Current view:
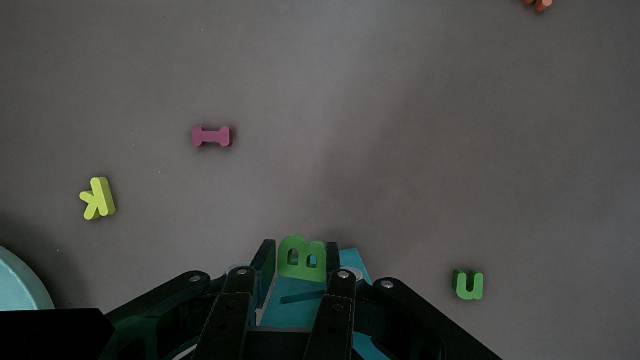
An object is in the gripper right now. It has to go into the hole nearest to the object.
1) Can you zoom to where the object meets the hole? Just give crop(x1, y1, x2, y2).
crop(250, 220, 360, 330)
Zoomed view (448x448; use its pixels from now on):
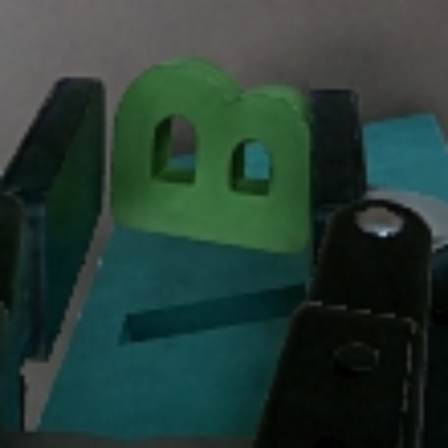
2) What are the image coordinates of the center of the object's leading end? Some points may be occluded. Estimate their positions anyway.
(213, 232)
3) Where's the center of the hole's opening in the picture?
(224, 311)
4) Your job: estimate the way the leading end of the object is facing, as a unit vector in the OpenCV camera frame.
[-0.07, 1.00, -0.03]
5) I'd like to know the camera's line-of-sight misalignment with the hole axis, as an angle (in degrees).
62.9°
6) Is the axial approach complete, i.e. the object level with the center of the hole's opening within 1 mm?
No
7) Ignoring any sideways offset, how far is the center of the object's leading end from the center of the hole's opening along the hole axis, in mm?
13.2 mm
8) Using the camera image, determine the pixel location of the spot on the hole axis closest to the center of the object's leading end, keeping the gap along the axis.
(209, 228)
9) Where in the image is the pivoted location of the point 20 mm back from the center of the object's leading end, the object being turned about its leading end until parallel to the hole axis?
(189, 103)
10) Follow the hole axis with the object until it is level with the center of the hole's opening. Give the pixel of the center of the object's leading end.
(229, 316)
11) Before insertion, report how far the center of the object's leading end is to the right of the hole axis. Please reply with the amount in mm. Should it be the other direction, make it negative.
0.5
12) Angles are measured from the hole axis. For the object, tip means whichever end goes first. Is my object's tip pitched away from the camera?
No.
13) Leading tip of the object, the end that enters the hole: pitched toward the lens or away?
Toward the lens
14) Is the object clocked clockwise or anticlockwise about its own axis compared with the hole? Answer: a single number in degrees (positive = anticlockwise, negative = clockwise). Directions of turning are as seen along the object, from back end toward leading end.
-12.8
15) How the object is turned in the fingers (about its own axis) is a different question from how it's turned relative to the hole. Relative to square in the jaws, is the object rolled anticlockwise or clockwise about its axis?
Clockwise
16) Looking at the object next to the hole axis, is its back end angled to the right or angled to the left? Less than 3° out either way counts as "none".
Right
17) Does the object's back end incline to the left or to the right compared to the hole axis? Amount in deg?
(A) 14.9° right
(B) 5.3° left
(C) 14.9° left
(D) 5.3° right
A
